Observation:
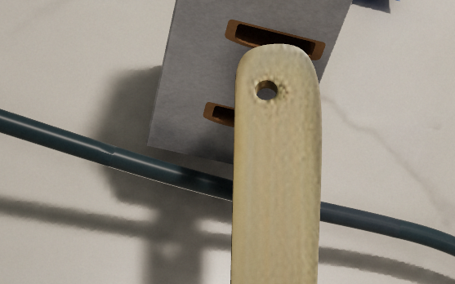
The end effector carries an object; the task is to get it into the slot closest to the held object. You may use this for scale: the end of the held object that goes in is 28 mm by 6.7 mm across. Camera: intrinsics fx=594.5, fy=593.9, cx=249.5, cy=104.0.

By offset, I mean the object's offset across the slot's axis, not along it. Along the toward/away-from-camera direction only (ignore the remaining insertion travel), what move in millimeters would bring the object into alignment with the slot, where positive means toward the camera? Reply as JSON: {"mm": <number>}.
{"mm": -2}

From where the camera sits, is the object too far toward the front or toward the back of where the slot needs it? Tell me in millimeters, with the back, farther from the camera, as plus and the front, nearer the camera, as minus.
-2 mm

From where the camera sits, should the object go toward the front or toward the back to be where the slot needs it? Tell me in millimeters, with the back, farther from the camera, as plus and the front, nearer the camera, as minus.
+2 mm

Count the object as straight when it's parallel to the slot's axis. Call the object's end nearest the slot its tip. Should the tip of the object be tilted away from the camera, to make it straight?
Yes

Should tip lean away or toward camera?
away

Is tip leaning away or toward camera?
toward

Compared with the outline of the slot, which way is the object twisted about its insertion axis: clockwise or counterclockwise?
It's twisted counterclockwise.
